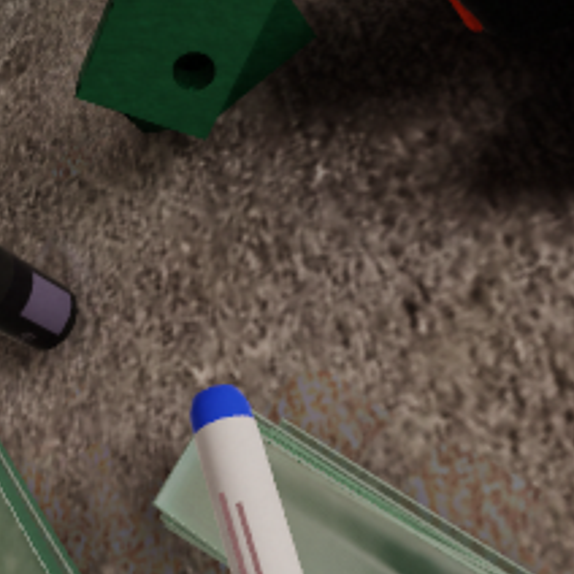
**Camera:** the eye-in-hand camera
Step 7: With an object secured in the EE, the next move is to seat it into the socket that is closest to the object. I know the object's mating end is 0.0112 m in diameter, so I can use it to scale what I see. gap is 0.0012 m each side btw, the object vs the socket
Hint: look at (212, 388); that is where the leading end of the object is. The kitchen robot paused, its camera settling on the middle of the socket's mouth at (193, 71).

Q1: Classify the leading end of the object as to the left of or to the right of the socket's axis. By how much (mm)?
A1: 3 mm left

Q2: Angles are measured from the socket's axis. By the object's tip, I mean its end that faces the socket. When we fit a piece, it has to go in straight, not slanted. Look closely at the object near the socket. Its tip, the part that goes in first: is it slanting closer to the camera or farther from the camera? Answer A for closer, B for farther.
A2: A

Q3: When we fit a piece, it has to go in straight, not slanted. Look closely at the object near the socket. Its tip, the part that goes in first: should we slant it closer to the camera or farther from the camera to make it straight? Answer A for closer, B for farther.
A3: B
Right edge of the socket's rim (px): (215, 69)
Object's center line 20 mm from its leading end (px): (241, 489)
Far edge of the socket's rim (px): (195, 90)
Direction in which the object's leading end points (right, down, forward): [-0.28, -0.86, 0.42]
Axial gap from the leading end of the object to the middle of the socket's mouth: 142 mm
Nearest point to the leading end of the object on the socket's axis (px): (228, 394)
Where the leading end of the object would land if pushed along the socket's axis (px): (184, 66)
